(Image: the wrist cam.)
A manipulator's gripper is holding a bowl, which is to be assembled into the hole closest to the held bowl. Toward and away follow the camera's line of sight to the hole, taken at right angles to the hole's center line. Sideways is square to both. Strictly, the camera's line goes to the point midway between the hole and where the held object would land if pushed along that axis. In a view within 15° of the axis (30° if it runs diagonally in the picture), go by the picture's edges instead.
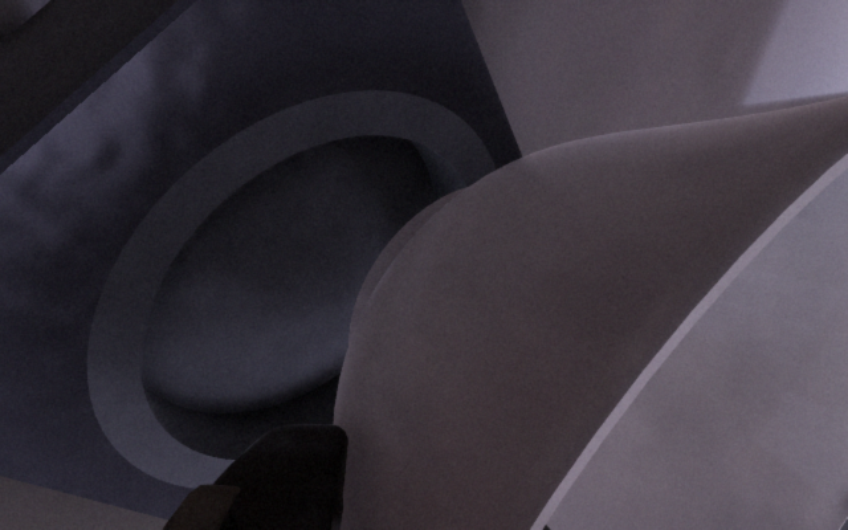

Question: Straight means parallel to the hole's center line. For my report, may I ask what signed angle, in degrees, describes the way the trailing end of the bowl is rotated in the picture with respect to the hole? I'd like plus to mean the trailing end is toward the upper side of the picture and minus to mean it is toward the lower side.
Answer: +2°
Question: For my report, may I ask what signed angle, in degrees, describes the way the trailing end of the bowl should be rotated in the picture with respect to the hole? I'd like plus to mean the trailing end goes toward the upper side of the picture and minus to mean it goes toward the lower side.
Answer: -2°
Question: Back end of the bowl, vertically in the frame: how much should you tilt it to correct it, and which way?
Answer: 2°, down
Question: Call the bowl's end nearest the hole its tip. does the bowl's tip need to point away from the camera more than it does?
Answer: no
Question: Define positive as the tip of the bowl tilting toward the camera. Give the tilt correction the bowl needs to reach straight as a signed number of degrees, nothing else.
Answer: 7
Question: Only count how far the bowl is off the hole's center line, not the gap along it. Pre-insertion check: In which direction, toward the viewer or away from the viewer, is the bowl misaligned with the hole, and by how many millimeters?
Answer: Away from the viewer, 6.7 mm
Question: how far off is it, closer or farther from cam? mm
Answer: farther, 6.7 mm
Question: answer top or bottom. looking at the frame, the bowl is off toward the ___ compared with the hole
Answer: top
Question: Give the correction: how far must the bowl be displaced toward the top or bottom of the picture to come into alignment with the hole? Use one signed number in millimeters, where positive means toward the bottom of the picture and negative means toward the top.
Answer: +19.8 mm
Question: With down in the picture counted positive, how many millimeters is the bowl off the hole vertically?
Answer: -19.8 mm
